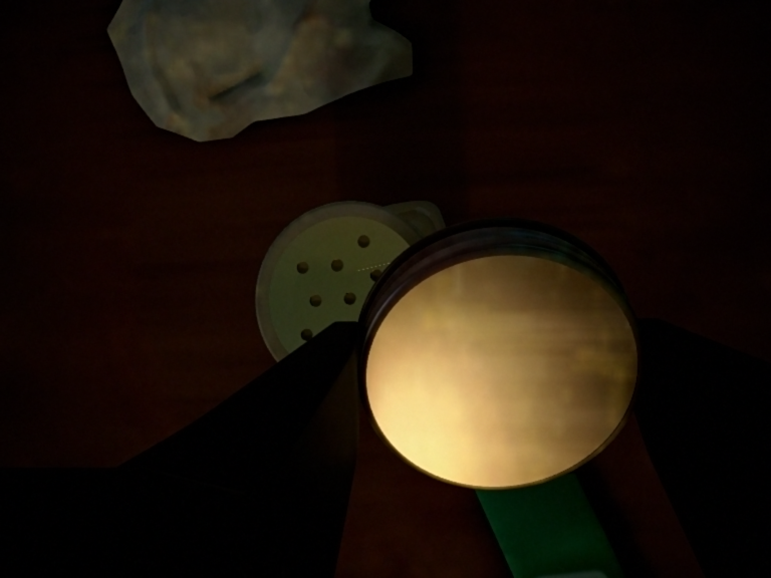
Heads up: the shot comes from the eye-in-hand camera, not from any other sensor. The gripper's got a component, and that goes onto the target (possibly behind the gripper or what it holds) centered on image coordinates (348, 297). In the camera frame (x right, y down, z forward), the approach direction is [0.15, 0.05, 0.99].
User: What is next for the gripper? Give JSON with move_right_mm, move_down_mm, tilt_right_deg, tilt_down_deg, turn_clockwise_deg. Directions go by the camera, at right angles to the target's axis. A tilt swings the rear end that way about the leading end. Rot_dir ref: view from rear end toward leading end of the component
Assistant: {"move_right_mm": -28.3, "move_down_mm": -8.8, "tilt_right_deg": -6, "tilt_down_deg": -27, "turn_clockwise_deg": 0}
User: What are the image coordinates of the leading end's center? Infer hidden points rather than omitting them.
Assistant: (492, 346)
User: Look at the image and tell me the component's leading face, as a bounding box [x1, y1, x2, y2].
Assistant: [356, 215, 631, 456]
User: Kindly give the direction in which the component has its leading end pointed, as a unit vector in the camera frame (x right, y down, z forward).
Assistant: [0.03, -0.41, 0.91]
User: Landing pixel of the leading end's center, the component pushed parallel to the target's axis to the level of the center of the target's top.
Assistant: (491, 342)
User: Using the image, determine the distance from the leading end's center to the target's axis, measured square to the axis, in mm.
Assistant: 30 mm
